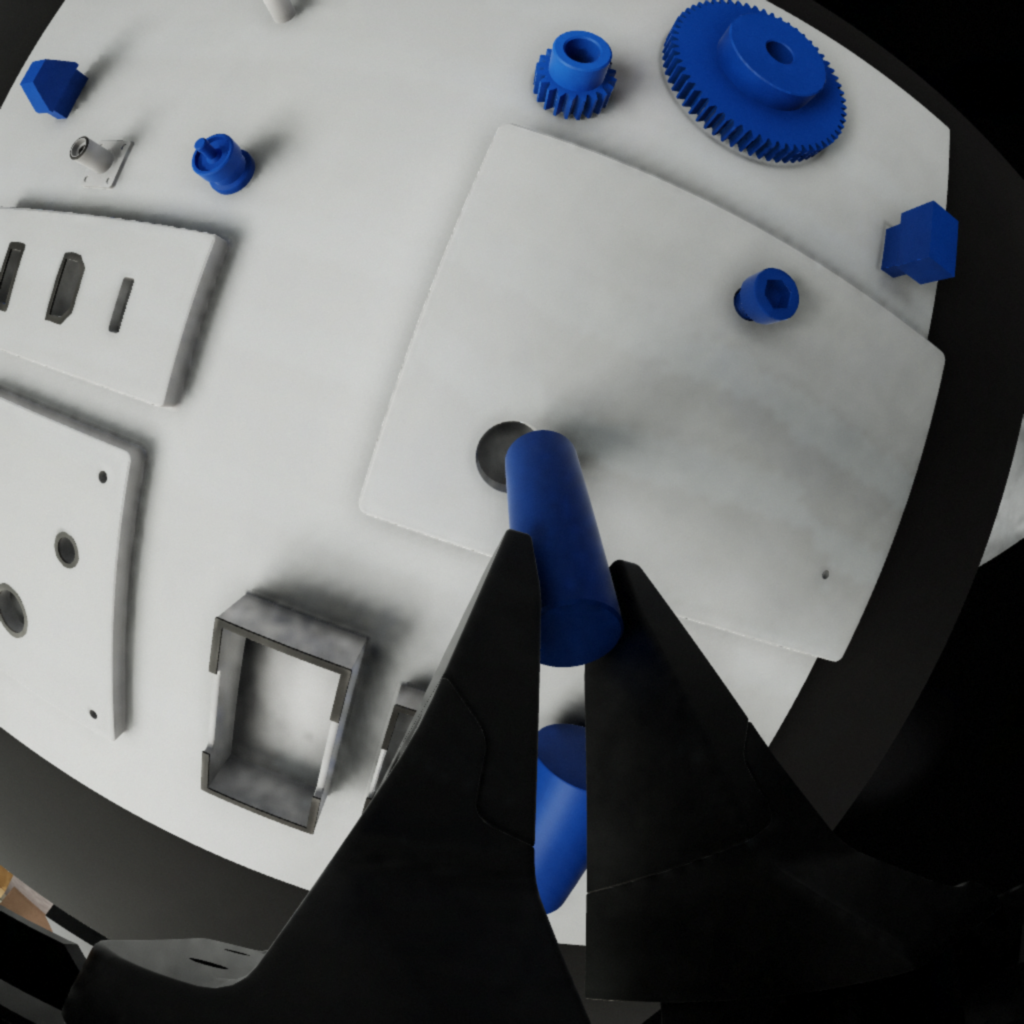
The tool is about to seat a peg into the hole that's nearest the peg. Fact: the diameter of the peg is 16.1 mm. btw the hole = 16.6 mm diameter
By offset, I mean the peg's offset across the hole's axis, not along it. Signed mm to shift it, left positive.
6 mm
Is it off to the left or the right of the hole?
right
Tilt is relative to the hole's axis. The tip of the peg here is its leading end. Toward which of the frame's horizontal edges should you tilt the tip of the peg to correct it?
Toward the bottom edge
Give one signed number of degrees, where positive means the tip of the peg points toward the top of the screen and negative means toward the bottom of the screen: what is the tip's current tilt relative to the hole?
27
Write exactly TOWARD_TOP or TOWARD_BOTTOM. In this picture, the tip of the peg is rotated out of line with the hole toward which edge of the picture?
TOWARD_TOP
